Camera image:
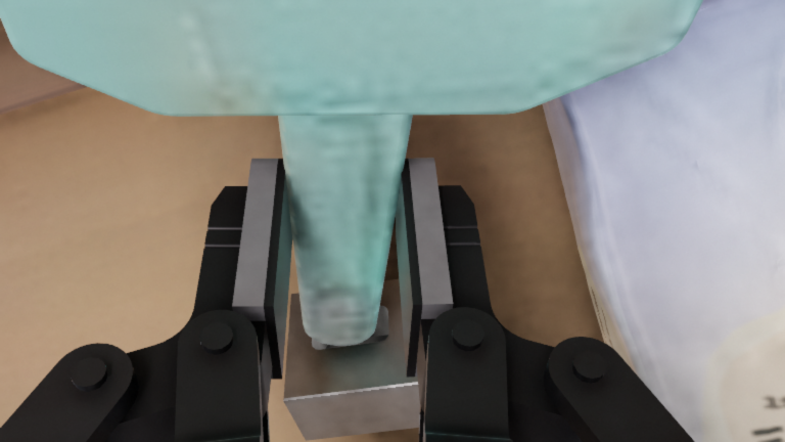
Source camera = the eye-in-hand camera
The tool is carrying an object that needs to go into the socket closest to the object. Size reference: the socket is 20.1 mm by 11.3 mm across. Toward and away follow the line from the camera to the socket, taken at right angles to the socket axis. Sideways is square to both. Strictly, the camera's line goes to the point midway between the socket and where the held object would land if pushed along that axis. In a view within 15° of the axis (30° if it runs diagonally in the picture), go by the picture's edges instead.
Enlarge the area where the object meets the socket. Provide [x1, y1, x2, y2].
[170, 160, 420, 410]
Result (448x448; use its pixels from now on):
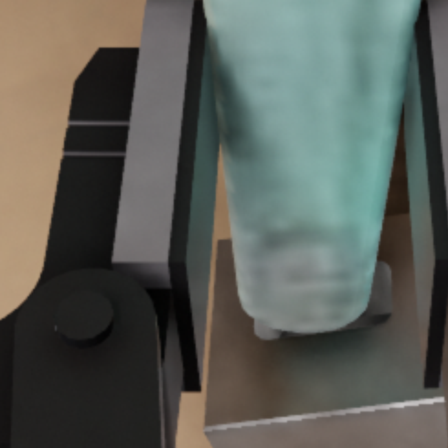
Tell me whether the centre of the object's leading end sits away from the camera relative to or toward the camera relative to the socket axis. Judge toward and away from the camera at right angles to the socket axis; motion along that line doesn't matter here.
toward
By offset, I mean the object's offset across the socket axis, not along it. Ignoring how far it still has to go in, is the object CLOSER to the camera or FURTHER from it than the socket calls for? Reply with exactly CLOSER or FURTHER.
CLOSER
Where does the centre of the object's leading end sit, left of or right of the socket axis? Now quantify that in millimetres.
left, 2.7 mm
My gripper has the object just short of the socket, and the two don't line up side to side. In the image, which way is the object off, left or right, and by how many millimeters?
Left, 2.7 mm
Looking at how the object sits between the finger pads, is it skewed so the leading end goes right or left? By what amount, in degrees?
left, 1.3°
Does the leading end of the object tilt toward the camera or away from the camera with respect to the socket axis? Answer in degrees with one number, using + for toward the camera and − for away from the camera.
-8.6
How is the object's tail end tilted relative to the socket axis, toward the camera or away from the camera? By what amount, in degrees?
toward, 8.6°
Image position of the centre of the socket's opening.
(322, 299)
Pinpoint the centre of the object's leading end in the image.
(305, 308)
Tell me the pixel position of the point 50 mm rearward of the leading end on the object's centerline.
(310, 81)
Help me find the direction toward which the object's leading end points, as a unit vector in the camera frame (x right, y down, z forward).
[-0.06, 0.62, 0.78]
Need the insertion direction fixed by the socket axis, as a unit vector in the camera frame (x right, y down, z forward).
[0.19, 0.66, 0.73]
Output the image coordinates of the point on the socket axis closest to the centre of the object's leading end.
(317, 286)
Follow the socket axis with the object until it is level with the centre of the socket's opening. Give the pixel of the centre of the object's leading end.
(311, 321)
